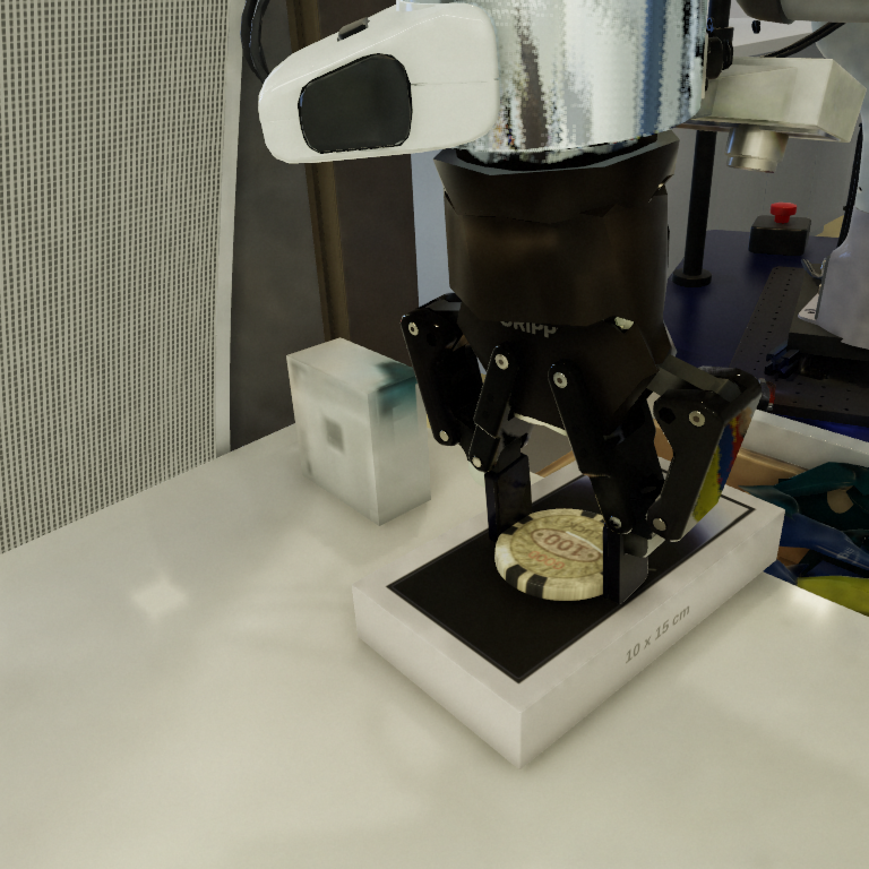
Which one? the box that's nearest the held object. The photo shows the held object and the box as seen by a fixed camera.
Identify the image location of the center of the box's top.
[578, 544]
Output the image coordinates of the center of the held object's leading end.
[563, 558]
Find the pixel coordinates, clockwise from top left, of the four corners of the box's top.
[349, 583], [615, 437], [787, 508], [520, 713]
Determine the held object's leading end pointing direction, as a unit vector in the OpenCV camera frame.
[0.04, 0.88, 0.46]
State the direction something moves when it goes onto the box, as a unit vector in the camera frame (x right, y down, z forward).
[0.05, 0.88, 0.48]
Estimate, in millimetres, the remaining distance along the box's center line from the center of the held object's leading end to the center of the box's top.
3 mm
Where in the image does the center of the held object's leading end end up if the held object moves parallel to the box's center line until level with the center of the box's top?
[563, 564]
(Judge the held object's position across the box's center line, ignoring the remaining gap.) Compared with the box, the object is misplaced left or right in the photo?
Left
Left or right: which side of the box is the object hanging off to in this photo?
left
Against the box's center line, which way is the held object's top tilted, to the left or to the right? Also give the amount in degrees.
0°
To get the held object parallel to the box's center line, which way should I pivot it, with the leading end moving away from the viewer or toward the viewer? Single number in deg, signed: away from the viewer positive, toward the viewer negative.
1
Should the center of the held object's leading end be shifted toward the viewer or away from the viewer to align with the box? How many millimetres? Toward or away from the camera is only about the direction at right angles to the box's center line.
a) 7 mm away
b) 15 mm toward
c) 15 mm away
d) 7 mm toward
c
